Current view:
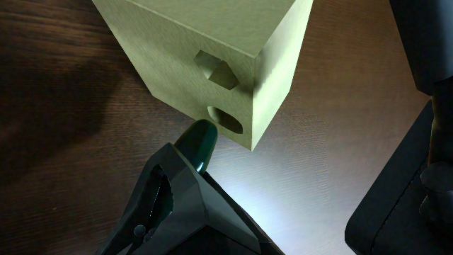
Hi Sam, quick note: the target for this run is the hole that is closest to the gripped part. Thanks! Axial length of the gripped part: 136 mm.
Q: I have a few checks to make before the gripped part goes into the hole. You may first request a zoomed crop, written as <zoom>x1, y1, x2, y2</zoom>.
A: <zoom>70, 50, 270, 250</zoom>
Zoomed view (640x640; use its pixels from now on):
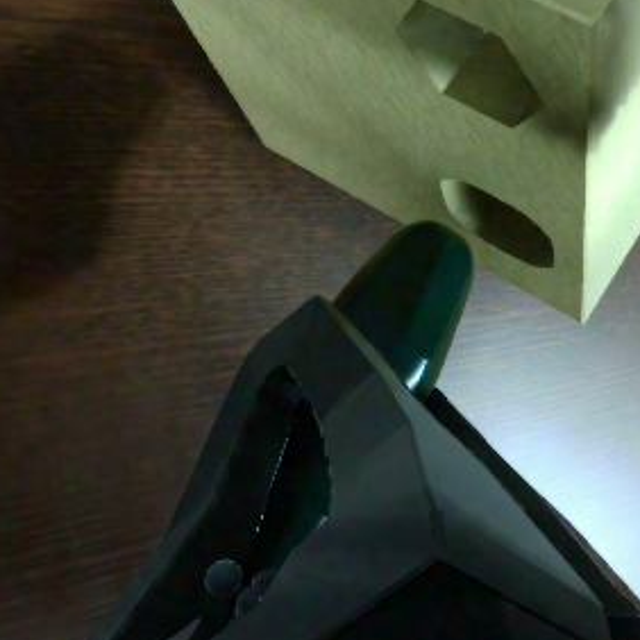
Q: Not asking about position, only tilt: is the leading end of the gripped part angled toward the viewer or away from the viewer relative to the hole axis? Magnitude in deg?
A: 5° away
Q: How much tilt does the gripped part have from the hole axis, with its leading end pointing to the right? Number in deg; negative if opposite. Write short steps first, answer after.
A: Leading end at [447, 230]
50 mm back along its center line: [287, 513]
If it were straight, that would be at [261, 496]
The difference has a component of 31.3 px to the right
At about 6.88 px/mm, that's 31.3 / 6.88 = 4.5 mm
Its tail end leans asin(4.5 / 50) = 5° that way, so its leading end points to the left
Answer: -5
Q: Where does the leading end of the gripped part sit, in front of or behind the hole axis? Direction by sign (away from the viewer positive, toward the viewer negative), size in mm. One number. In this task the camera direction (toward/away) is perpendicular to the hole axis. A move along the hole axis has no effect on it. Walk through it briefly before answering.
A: Leading end at [447, 230], hole at [497, 225]
Gap along the axis ≈ 2.9 mm
Pushed straight in, it lands at [457, 216]
Its miss has a component of 15.8 px away from the viewer
Scale that way ≈ 1.92 px/mm
Offset = 15.8 / 1.92 = 8.2 mm
Answer: 8.2
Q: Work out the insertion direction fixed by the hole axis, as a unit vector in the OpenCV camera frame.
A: [0.53, -0.79, 0.30]
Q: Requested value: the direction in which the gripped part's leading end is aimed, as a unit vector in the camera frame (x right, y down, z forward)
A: [0.44, -0.82, 0.37]
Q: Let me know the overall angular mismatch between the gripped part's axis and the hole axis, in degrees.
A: 7
